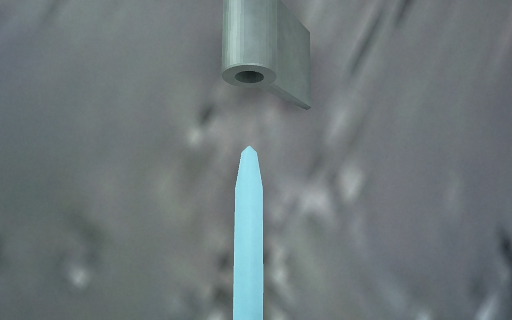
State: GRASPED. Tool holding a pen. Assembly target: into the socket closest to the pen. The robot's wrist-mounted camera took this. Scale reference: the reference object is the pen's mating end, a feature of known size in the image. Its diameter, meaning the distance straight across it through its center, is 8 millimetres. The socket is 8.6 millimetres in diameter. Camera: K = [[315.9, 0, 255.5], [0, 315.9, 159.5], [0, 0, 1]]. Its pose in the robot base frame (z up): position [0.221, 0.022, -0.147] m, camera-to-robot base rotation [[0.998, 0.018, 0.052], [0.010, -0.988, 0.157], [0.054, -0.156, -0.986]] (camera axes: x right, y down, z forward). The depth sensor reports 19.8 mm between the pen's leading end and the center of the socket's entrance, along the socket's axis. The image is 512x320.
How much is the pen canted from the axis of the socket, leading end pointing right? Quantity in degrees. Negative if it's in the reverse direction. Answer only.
0
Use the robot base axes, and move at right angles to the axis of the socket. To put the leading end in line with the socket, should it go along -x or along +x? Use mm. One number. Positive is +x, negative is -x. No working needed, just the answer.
-0.4
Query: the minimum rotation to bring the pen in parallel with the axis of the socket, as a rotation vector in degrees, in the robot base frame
[-5, 0, -1]
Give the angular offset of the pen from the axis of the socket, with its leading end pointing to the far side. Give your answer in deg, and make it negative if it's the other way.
-5
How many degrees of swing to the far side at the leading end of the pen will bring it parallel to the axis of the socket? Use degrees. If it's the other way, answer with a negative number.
5
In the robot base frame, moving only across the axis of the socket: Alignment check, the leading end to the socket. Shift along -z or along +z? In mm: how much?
+z, 3.6 mm
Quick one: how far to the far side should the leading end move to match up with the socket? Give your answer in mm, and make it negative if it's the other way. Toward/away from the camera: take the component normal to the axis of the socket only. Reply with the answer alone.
-3.6
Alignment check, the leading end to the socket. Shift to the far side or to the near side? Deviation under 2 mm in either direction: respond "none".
near side
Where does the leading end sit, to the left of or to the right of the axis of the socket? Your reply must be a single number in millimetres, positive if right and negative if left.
0.3
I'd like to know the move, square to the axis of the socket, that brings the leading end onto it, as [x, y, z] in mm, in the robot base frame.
[-0.4, 0.0, 3.6]
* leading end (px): (249, 145)
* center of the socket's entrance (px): (249, 77)
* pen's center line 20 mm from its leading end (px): (248, 213)
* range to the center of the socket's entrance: 9.7 cm
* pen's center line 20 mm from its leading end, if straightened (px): (248, 213)
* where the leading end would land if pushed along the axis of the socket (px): (250, 82)
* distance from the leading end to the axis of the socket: 3.6 mm
